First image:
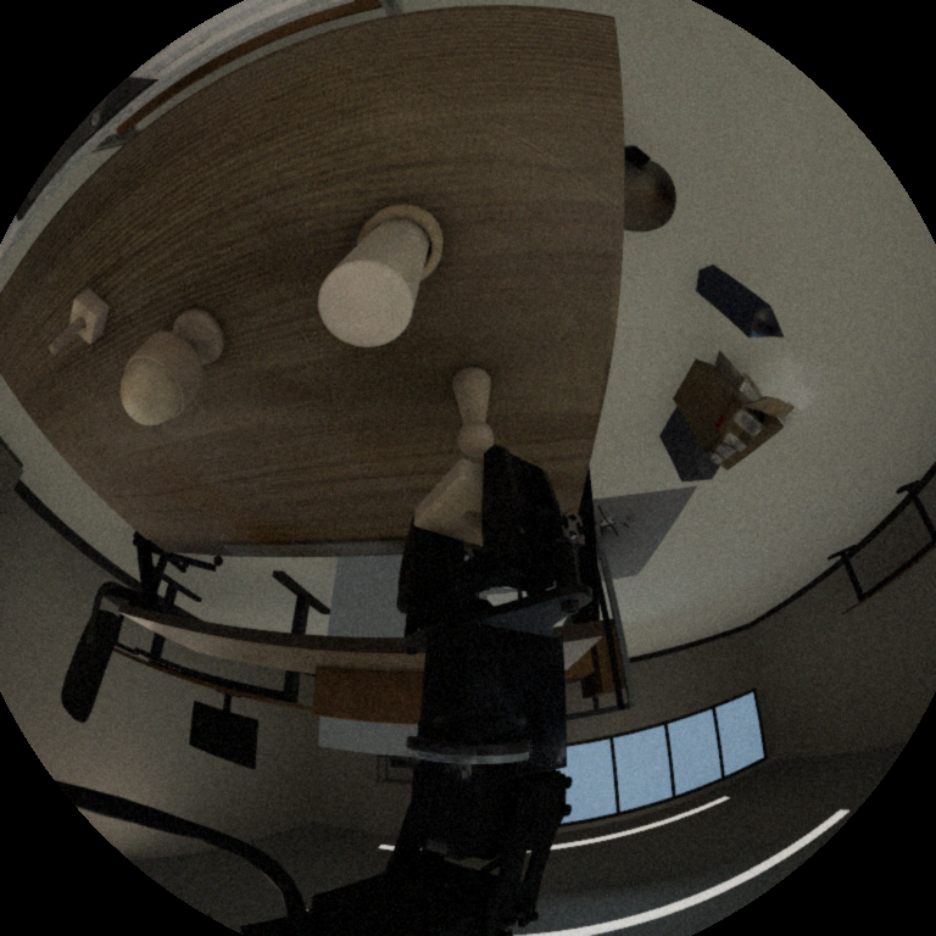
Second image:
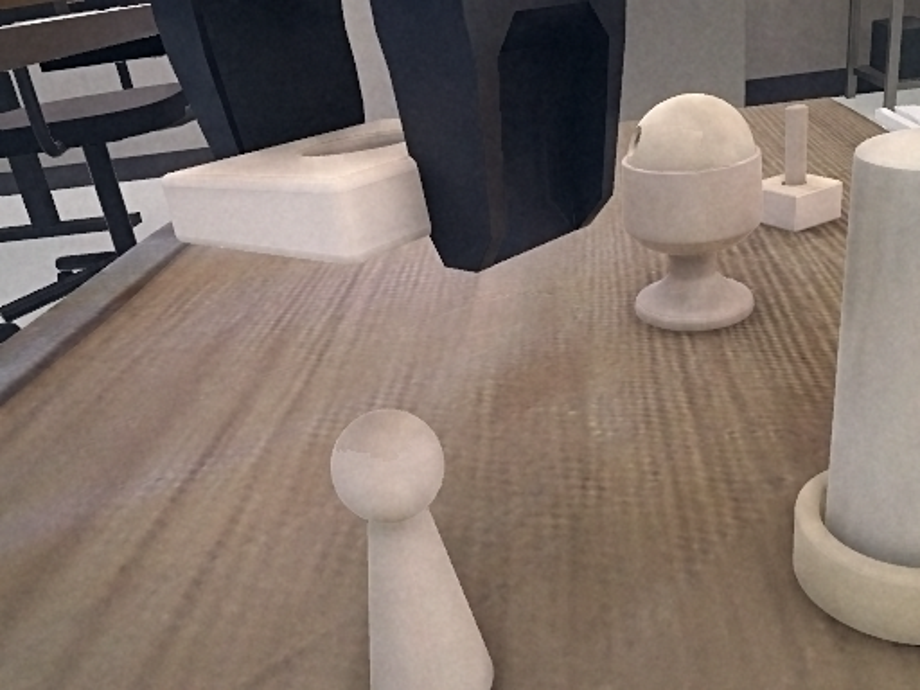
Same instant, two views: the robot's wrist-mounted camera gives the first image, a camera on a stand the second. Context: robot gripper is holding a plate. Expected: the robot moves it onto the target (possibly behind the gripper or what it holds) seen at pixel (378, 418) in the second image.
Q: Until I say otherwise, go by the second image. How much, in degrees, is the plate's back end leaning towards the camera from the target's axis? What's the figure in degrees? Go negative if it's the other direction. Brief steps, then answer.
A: Leading end at (376,211)
10 mm back along its center line: (364,145)
If it were straight, that would be at (364,145)
The difference has a component of 0.8 px further from the camera
At about 1.29 px/mm, that's 0.8 / 1.29 = 0.6 mm
Its back end leans asin(0.6 / 10) = 3° that way, so its leading end points nearer to the camera
So: -3

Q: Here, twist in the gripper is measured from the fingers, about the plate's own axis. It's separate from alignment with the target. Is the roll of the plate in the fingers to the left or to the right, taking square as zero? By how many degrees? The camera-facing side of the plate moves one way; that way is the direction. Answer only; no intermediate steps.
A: 6° right

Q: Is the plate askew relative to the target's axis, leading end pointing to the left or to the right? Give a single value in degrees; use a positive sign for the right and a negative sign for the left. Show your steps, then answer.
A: Leading end at (376,211)
10 mm back along its center line: (364,145)
If it were straight, that would be at (364,145)
The difference has a component of 0.0 px to the left
At about 6.8 px/mm, that's 0.0 / 6.8 = 0.0 mm
Its back end leans asin(0.0 / 10) = 0° that way
So: 0

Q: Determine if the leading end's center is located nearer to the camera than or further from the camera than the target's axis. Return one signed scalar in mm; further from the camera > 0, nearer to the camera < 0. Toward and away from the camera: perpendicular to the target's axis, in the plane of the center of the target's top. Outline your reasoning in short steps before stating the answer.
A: The second image: leading end at (376,211), target at (378,418)
The first image: leading end at (481,500), target at (476,451)
Let g be the gap along the axis, d the offset away from the second image's camera, and s the offset to the right in the second image
s ≈ 6.1 mm
In the second image it looks 30.7 mm out along the axis: 0.88 g + 0.48 d - 0.01 s = 30.7
In the first image it looks 0.5 mm across the axis (right is positive): -0.95 d - 0.3 s = 0.5
Solving: g = 36.3 mm, d = -2.5 mm
So: -2.5
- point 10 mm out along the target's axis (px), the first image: (477,465)
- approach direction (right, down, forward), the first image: [-0.03, -0.76, 0.65]
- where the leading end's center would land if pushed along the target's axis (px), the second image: (414,417)
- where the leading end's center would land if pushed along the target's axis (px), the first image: (477,442)
